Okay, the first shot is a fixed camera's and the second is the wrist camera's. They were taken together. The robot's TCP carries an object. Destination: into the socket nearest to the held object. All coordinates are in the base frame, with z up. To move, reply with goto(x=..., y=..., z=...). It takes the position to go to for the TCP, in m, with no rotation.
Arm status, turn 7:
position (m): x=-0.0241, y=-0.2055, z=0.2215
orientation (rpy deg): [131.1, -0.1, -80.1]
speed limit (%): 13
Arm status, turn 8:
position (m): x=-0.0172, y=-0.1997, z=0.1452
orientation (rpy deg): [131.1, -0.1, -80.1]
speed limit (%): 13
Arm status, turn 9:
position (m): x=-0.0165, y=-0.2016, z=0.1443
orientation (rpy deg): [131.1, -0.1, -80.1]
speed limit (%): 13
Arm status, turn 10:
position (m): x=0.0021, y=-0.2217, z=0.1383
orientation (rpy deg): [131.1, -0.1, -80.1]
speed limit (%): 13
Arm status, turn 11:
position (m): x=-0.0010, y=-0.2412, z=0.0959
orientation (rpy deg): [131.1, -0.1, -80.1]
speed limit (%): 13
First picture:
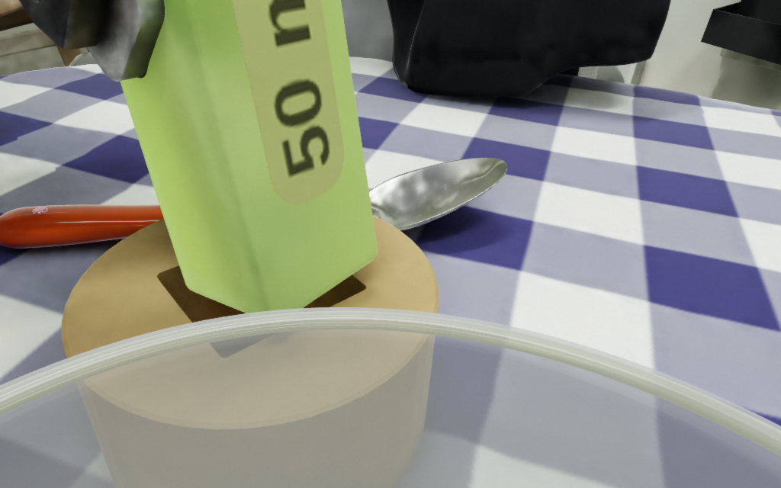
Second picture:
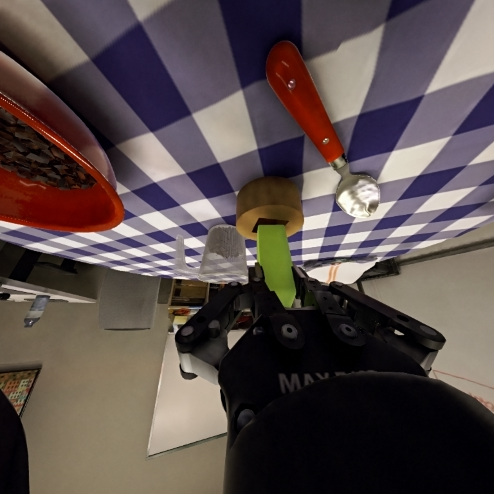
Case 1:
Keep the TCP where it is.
goto(x=-0.0010, y=-0.2412, z=0.0959)
